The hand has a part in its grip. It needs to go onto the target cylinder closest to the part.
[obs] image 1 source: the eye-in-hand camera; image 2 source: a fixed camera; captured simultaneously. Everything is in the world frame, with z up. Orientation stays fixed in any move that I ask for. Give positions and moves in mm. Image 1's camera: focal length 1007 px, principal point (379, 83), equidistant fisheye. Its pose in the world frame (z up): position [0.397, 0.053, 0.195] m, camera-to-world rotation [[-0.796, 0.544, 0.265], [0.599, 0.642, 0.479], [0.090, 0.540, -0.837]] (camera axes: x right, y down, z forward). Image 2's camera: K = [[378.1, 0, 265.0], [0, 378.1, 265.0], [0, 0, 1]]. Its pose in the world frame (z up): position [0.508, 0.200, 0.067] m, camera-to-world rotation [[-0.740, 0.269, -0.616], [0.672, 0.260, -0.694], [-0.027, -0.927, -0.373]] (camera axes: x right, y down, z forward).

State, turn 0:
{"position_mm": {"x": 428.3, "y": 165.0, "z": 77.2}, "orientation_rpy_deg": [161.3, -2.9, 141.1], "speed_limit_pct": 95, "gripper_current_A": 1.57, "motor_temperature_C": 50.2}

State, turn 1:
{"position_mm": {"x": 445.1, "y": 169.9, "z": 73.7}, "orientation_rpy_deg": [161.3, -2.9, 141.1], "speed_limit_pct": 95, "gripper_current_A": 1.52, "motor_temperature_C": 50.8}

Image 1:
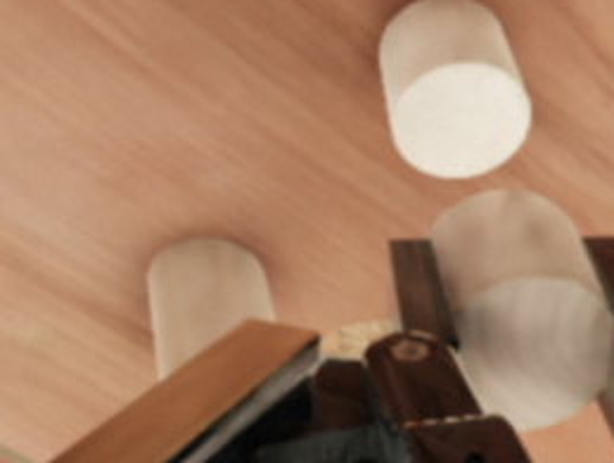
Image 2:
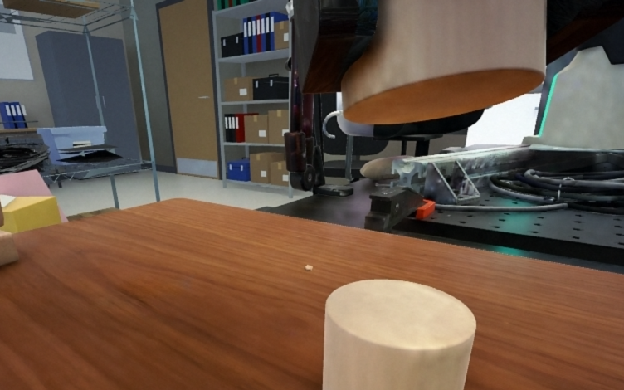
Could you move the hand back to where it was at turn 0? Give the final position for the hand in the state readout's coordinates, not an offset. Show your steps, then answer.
Now at {"x": 445.1, "y": 169.9, "z": 73.7}
Move by {"x": -16.8, "y": -4.9, "z": 3.5}
x: 445.1 - 16.8 = 428.3
y: 169.9 - 4.9 = 165.0
z: 73.7 + 3.5 = 77.2
Answer: {"x": 428.3, "y": 165.0, "z": 77.2}
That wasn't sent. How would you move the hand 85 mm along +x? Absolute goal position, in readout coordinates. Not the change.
{"x": 530.1, "y": 169.9, "z": 73.7}
